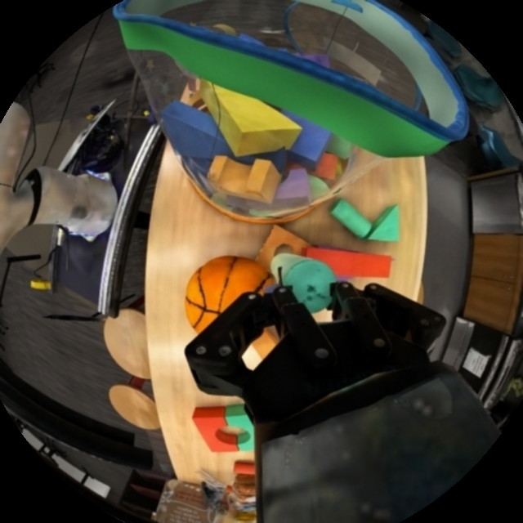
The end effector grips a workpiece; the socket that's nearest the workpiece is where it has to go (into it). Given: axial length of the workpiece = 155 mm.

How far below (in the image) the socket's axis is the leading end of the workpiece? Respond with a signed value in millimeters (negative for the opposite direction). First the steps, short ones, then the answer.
Leading end at (283, 266), socket at (285, 255)
Gap along the axis ≈ 48.4 mm
Pushed straight in, it lands at (279, 263)
Its miss has a component of 7.7 px down in the image
Scale that way ≈ 0.61 px/mm
Offset = 7.7 / 0.61 = 12.6 mm
So: +12.6

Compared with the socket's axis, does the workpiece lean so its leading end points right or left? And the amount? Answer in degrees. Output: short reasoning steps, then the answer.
Leading end at (283, 266)
50 mm back along its center line: (288, 269)
If it were straight, that would be at (290, 270)
The difference has a component of 1.8 px left
At about 0.84 px/mm, that's 1.8 / 0.84 = 2.1 mm
Its tail end leans asin(2.1 / 50) = 2° that way, so its leading end points right
So: right, 2°

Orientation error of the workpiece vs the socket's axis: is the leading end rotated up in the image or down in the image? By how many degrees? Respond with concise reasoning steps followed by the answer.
Leading end at (283, 266)
50 mm back along its center line: (288, 269)
If it were straight, that would be at (290, 270)
The difference has a component of 0.7 px up in the image
At about 0.85 px/mm, that's 0.7 / 0.85 = 0.8 mm
Its tail end leans asin(0.8 / 50) = 1° that way, so its leading end points down in the image
So: down, 1°

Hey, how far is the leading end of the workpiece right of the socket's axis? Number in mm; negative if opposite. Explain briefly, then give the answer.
Leading end at (283, 266), socket at (285, 255)
Gap along the axis ≈ 48.4 mm
Pushed straight in, it lands at (279, 263)
Its miss has a component of 6.2 px left
Scale that way ≈ 0.6 px/mm
Offset = 6.2 / 0.6 = 10.3 mm
So: -10.3

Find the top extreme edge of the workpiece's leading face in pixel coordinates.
(283, 253)

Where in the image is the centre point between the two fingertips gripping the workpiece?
(300, 276)

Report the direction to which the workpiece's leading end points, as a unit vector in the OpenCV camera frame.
[-0.01, -0.06, 1.00]
